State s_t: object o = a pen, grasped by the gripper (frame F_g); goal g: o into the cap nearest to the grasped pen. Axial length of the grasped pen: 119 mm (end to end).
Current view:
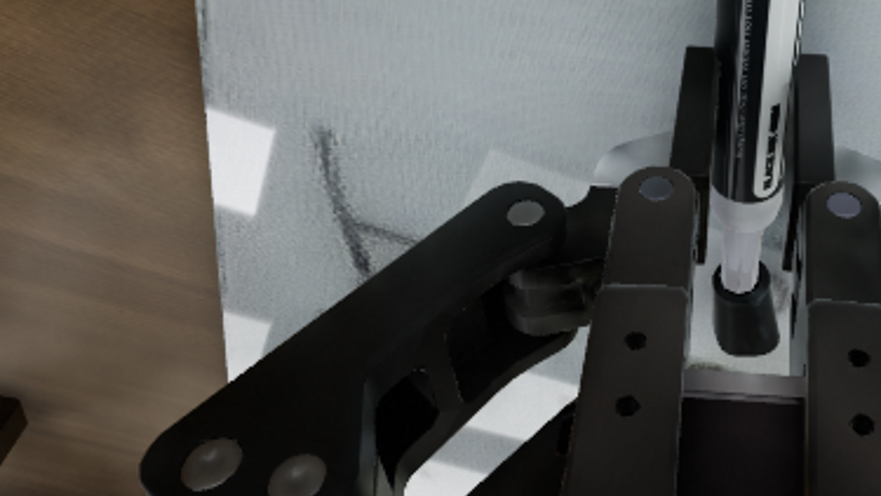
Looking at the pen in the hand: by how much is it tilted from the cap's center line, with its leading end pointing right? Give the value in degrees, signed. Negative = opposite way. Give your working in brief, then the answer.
Leading end at [738, 278]
50 mm back along its center line: [750, 137]
If it were straight, that would be at [725, 135]
The difference has a component of 24.3 px right
At about 4.76 px/mm, that's 24.3 / 4.76 = 5.1 mm
Its back end leans asin(5.1 / 50) = 6° that way, so its leading end points left
=> -6
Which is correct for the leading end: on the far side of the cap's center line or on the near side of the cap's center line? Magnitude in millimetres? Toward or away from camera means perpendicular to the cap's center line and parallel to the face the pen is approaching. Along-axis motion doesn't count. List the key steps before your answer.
Leading end at [738, 278], cap at [741, 278]
Gap along the axis ≈ 10.0 mm
Pushed straight in, it lands at [741, 302]
Its miss has a component of 23.0 px to the near side
Scale that way ≈ 3.21 px/mm
Offset = 23.0 / 3.21 = 7.2 mm
=> near side, 7.2 mm
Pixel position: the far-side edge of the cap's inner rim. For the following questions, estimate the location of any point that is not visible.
[739, 263]
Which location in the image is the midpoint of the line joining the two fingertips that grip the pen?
[753, 91]
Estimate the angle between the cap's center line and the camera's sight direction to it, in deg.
36°
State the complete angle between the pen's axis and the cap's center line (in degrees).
6°
